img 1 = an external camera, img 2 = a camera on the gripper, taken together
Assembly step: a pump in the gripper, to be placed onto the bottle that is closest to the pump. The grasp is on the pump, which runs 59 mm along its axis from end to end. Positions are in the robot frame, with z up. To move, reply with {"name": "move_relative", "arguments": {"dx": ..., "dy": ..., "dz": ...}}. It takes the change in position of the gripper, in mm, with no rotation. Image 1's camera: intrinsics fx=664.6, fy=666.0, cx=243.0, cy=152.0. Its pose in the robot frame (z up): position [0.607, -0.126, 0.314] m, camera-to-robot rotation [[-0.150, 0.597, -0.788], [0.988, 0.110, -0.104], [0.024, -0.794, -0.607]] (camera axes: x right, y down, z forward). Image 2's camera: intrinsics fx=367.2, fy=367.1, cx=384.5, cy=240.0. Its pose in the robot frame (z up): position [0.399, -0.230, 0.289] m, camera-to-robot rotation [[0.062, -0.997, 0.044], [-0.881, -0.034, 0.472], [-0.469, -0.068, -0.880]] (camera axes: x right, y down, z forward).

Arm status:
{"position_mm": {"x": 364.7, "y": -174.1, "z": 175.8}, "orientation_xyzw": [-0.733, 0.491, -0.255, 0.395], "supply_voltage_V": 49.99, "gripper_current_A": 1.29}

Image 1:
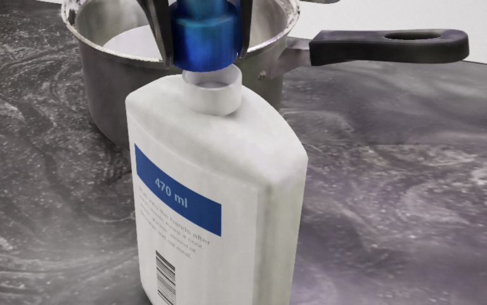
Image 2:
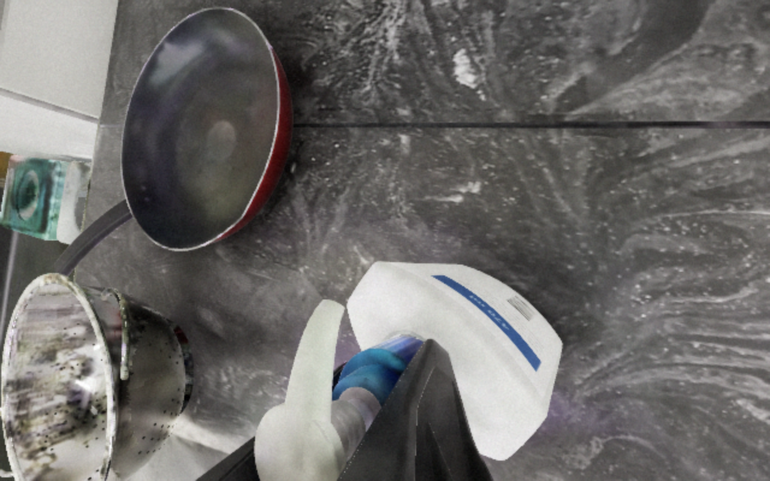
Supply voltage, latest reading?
49.99 V

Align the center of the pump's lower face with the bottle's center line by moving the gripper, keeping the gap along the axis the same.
{"name": "move_relative", "arguments": {"dx": 2.1, "dy": 4.5, "dz": 0.0}}
